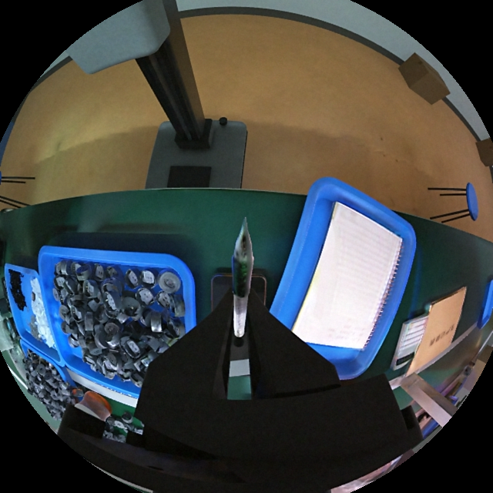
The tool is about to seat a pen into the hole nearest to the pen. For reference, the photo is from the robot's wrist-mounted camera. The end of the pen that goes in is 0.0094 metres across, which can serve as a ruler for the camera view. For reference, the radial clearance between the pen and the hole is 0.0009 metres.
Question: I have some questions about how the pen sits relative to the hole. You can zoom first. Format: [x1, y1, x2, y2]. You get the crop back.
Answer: [190, 290, 290, 390]
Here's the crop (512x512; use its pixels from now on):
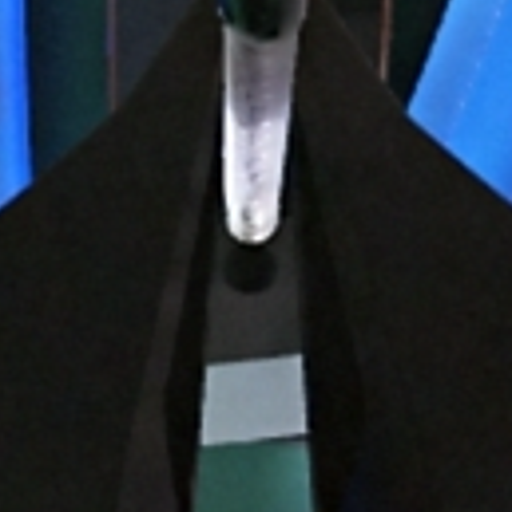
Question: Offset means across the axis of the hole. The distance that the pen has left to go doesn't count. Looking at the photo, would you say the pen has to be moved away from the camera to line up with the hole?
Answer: No
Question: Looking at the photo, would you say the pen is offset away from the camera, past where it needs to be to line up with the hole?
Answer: Yes
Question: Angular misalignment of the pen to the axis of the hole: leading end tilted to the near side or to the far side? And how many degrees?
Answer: far side, 11°
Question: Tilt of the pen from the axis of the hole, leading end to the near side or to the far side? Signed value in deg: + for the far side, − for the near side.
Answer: 11
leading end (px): (251, 221)
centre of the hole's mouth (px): (249, 268)
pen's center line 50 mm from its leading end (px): (257, 118)
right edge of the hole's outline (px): (278, 270)
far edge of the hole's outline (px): (250, 243)
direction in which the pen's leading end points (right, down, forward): [-0.05, 0.69, 0.72]
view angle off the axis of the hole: 26°
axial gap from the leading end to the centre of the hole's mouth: 11.2 mm
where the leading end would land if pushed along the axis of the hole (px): (249, 247)
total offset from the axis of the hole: 4.8 mm
